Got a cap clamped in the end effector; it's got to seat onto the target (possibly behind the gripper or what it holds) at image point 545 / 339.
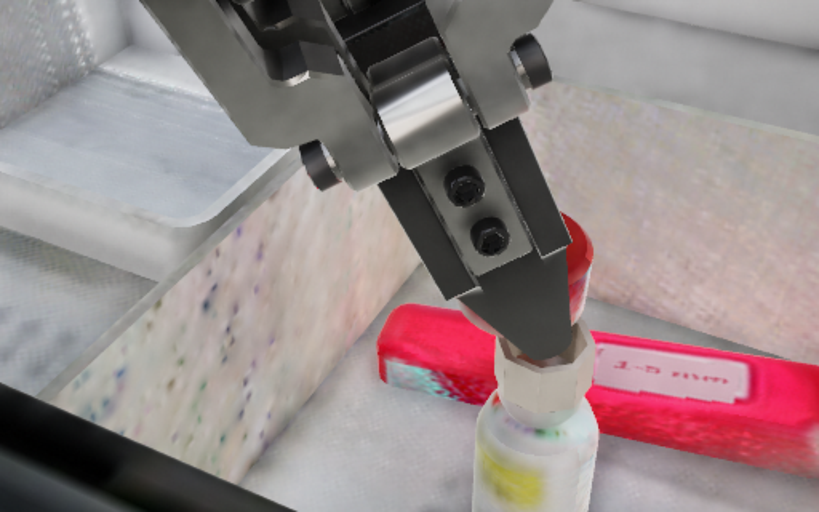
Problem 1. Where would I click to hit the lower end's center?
[519, 295]
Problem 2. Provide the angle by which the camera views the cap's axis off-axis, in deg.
46
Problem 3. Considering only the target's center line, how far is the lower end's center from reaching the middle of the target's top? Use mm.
7 mm
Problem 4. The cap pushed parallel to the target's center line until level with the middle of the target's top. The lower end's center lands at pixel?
[517, 326]
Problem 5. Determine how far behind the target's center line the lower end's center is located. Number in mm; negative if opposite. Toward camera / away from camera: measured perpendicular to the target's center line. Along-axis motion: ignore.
+3
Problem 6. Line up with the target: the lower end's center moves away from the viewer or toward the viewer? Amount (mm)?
3 mm toward
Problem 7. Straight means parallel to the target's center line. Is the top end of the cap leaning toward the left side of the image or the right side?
Right side
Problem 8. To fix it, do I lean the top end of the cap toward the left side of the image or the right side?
Left side
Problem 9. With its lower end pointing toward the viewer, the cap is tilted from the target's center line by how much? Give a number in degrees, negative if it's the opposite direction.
-4
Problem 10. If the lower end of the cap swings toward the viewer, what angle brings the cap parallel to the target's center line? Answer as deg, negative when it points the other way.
+4
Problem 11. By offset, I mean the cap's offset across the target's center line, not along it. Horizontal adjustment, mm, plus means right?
5 mm
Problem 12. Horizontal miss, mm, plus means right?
-5 mm
